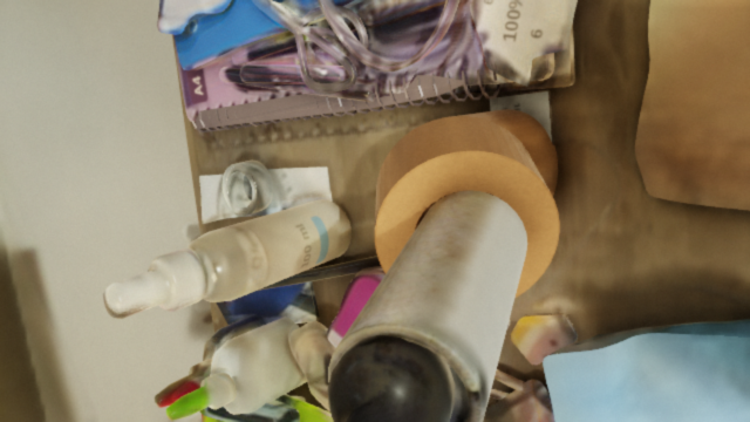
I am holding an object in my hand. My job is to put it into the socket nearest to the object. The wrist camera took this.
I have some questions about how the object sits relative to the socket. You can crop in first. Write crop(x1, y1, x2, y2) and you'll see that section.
crop(300, 22, 700, 422)
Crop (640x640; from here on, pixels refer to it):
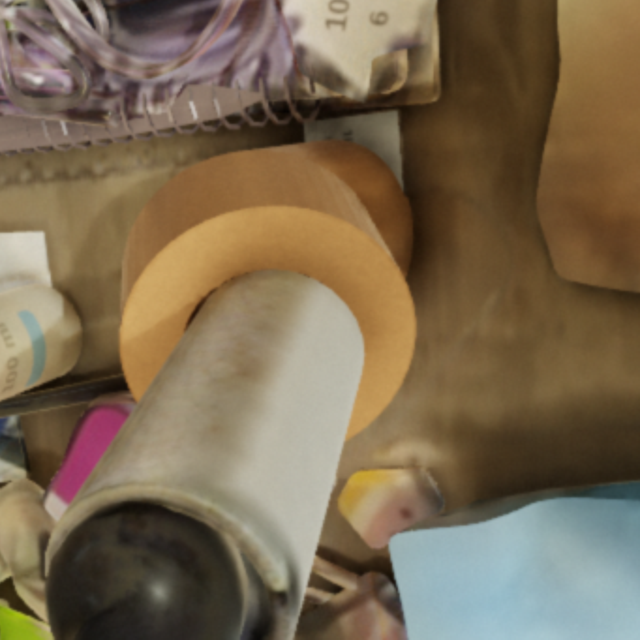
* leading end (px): (277, 347)
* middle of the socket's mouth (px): (267, 345)
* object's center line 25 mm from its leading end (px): (258, 393)
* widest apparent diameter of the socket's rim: 171 px
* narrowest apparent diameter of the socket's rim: 144 px
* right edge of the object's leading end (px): (363, 336)
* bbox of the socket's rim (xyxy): [182, 269, 351, 415]
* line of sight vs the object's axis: 26 deg
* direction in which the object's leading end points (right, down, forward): [0.30, -0.36, 0.88]
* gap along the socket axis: 0.79 cm
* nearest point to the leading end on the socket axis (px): (270, 360)
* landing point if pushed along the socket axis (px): (273, 332)
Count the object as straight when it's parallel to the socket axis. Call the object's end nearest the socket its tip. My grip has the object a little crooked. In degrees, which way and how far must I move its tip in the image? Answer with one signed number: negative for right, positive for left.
15°
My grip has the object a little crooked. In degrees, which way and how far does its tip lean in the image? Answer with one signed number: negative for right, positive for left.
-15°
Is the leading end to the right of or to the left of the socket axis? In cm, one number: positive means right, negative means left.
0.22
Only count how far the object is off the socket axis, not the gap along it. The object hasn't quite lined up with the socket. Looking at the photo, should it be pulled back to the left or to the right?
It should be pulled back to the left.
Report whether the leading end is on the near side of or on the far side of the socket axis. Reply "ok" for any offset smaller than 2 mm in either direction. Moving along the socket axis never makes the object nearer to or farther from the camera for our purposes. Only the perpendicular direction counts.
near side
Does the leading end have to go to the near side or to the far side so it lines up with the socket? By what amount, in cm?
far side, 0.32 cm
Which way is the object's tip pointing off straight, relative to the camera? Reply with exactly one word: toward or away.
away
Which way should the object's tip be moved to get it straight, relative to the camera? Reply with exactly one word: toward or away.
toward
